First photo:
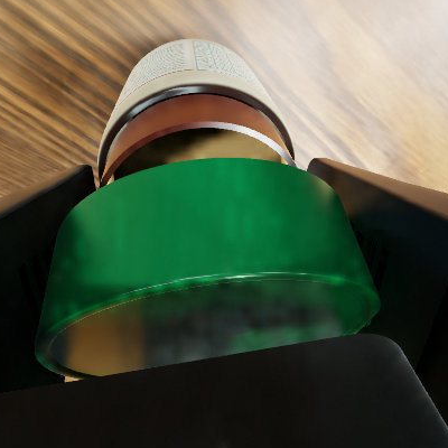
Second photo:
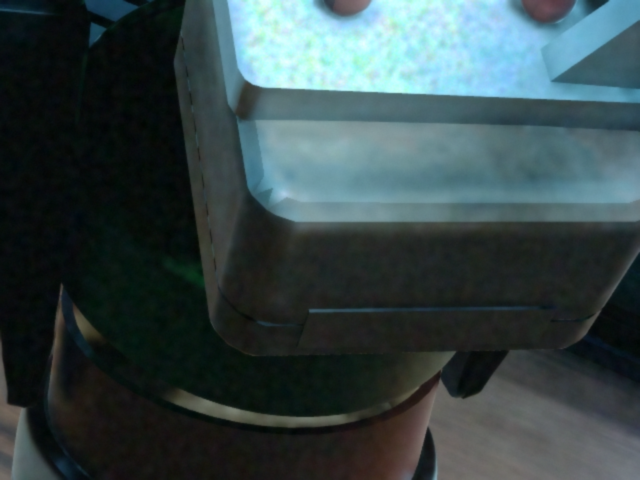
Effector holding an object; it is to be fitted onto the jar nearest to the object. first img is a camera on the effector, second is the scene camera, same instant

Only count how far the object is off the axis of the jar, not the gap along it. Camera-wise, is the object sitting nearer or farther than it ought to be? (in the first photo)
nearer
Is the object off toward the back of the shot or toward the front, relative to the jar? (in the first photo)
Toward the front
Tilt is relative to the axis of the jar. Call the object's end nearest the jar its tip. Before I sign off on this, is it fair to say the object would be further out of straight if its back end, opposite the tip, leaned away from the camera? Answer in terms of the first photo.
Yes
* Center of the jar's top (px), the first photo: (203, 216)
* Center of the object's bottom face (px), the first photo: (206, 246)
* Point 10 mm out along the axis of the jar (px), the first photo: (206, 243)
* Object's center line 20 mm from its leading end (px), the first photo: (215, 341)
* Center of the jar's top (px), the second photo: (255, 317)
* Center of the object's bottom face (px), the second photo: (265, 234)
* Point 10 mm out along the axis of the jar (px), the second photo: (266, 262)
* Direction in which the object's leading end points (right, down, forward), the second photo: [-0.25, 0.65, 0.72]
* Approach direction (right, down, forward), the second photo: [-0.18, 0.85, 0.49]
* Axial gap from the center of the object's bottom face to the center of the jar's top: 13.4 mm
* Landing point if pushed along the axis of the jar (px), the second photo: (250, 309)
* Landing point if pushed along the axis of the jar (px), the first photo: (202, 209)
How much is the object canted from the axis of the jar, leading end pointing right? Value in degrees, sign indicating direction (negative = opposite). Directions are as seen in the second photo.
-6
